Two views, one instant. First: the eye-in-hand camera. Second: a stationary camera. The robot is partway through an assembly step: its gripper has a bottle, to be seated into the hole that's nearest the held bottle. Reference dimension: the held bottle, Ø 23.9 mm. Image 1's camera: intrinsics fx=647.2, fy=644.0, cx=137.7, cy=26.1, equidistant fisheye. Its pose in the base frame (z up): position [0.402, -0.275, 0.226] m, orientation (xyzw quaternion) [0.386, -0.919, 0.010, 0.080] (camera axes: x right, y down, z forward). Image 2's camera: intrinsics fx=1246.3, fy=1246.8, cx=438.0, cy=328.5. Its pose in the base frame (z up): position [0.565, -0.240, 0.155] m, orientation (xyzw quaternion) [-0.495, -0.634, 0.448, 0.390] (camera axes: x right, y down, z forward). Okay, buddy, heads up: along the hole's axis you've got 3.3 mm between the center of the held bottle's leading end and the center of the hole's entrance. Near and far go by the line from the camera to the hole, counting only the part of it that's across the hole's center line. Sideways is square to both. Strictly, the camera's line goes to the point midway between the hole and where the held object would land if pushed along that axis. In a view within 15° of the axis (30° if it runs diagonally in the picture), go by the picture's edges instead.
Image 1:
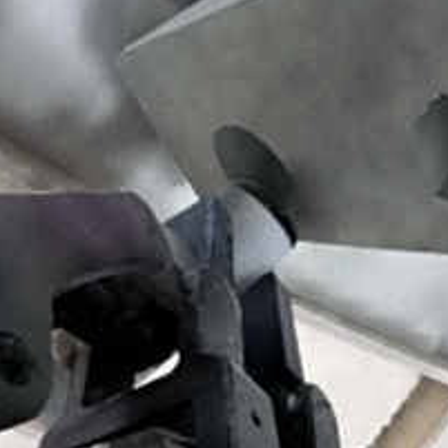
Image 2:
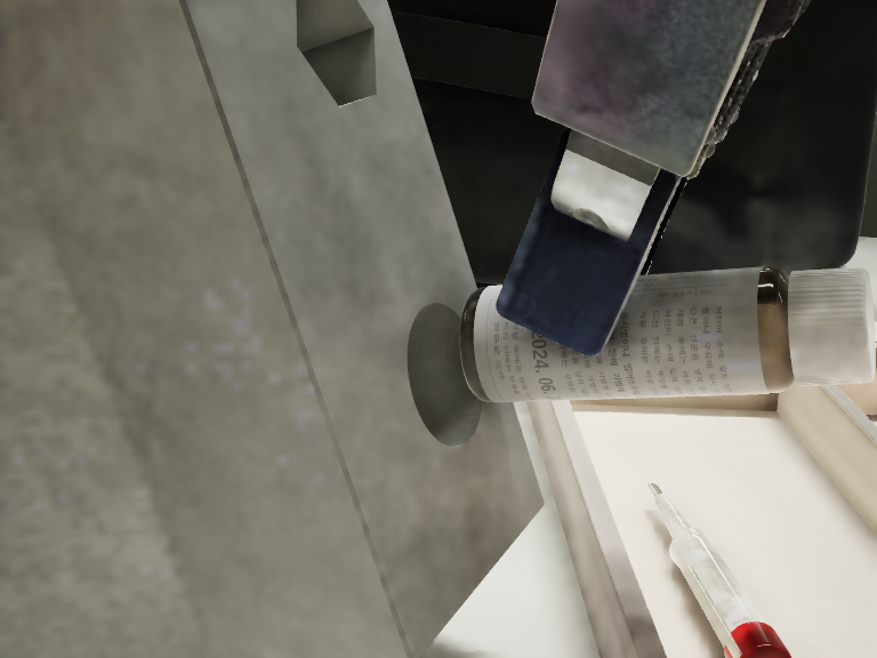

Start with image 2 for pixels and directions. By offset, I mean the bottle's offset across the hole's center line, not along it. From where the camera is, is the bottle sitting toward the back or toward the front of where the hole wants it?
back
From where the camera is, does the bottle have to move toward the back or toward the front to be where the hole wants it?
front
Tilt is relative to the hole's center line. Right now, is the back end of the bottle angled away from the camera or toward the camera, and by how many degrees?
Away from the camera, 7 degrees
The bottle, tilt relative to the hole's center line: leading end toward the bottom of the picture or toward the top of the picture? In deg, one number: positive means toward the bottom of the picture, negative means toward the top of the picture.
-7
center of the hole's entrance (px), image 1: (253, 171)
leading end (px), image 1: (268, 209)
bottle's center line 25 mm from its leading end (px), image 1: (196, 274)
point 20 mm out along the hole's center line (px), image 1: (198, 218)
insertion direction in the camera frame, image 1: [0.76, -0.47, 0.45]
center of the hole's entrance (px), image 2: (446, 374)
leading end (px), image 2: (477, 344)
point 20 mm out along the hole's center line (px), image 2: (535, 359)
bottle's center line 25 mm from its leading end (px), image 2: (595, 338)
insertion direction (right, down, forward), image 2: [-0.85, 0.17, 0.50]
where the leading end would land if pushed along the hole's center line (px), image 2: (463, 347)
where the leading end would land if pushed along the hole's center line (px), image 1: (276, 202)
